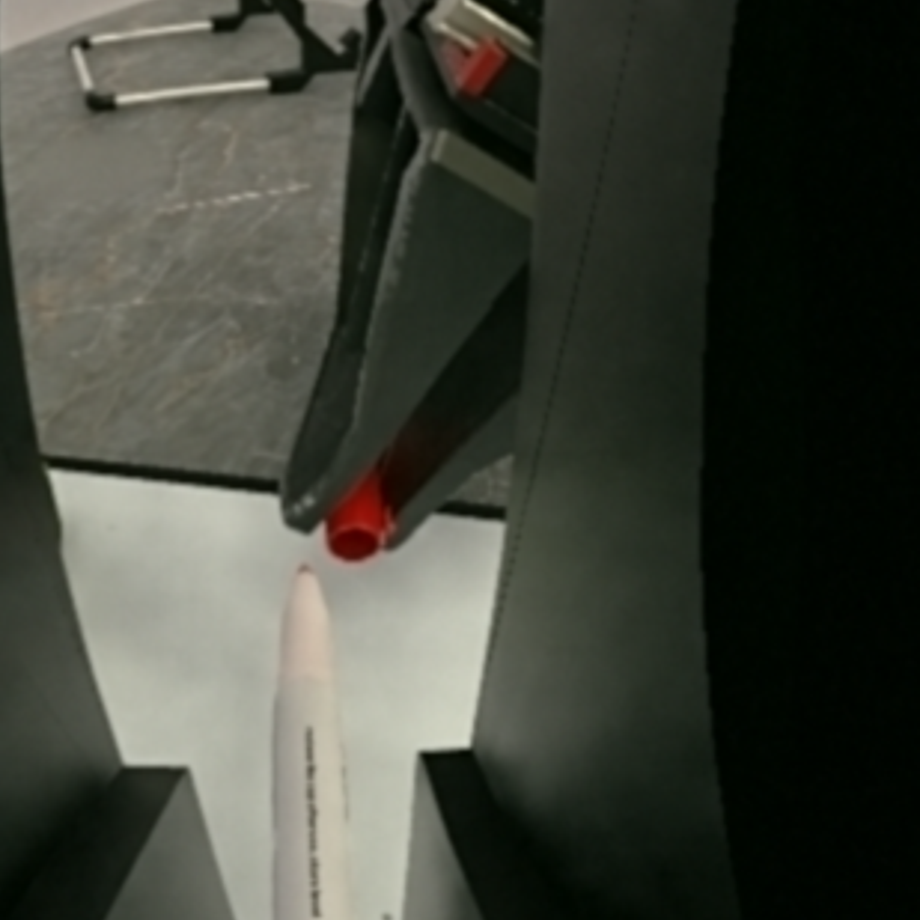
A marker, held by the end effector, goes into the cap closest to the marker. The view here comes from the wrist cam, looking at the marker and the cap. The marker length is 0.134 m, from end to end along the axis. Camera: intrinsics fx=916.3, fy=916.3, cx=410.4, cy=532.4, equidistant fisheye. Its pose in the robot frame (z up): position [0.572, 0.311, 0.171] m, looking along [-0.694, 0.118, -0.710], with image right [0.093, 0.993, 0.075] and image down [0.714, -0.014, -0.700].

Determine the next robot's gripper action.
Swing the marker's back end 11.1° away from the camera, pivoting on its leading end. Shift the marker 9.1 mm right and 2.8 mm away from the camera. Then slide it straight in.
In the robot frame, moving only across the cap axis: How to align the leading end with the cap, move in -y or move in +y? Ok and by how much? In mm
9.2 mm +y
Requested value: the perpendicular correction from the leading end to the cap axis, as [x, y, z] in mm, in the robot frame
[0.0, 9.2, -2.4]
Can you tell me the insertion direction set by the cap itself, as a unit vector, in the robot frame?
[-1.00, 0.00, 0.02]
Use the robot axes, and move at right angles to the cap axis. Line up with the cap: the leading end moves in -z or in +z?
-z
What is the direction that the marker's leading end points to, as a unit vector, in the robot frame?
[-0.98, 0.00, -0.18]
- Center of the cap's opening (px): [354, 544]
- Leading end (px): [304, 566]
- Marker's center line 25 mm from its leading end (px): [306, 665]
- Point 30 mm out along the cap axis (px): [364, 680]
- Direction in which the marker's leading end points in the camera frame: [-0.10, -0.58, 0.81]
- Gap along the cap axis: 7.3 mm
